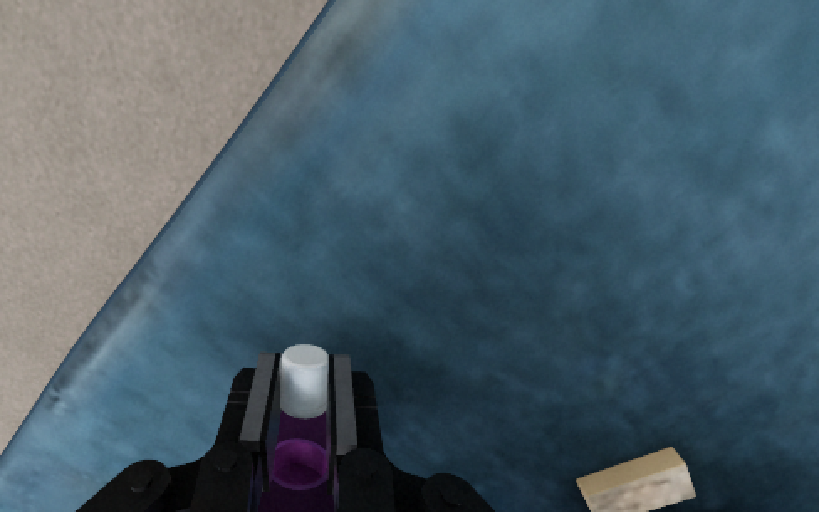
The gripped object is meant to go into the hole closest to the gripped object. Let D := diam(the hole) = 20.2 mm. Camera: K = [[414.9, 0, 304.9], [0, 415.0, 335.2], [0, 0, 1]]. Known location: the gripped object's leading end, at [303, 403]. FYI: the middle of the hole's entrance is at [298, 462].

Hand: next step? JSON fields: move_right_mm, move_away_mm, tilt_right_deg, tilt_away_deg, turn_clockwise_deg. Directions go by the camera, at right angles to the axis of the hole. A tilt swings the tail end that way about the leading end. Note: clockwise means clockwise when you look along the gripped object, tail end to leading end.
{"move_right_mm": -0.2, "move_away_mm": -2.5, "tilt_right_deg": 2, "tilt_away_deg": -1, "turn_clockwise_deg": 0}
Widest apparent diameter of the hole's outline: 57 px
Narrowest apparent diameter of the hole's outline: 43 px
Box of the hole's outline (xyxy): [270, 442, 326, 485]
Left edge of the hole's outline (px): [270, 460]
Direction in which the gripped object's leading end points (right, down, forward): [-0.04, 0.88, 0.48]
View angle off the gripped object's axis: 52 degrees
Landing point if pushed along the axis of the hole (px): [299, 457]
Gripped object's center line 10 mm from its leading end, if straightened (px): [305, 378]
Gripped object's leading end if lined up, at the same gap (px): [302, 407]
